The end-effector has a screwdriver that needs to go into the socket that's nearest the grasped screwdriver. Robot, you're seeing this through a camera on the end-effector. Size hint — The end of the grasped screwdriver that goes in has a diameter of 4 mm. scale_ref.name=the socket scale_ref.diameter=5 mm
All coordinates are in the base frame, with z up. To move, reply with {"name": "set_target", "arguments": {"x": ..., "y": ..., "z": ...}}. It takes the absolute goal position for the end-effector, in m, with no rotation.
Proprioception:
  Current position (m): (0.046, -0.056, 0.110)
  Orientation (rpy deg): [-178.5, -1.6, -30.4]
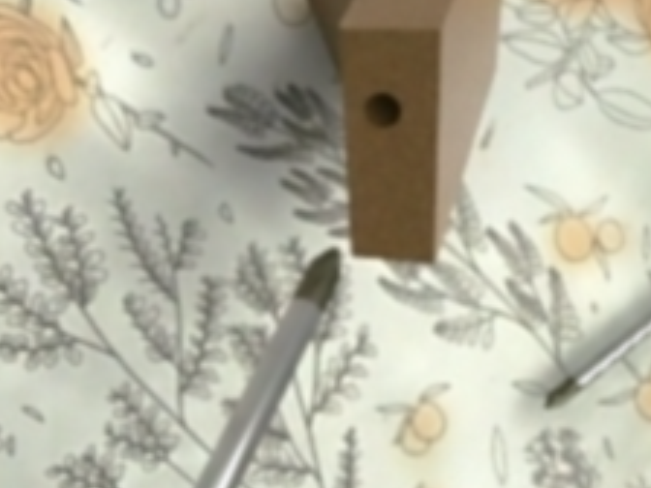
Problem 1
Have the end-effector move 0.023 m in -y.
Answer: {"name": "set_target", "arguments": {"x": 0.046, "y": -0.079, "z": 0.110}}
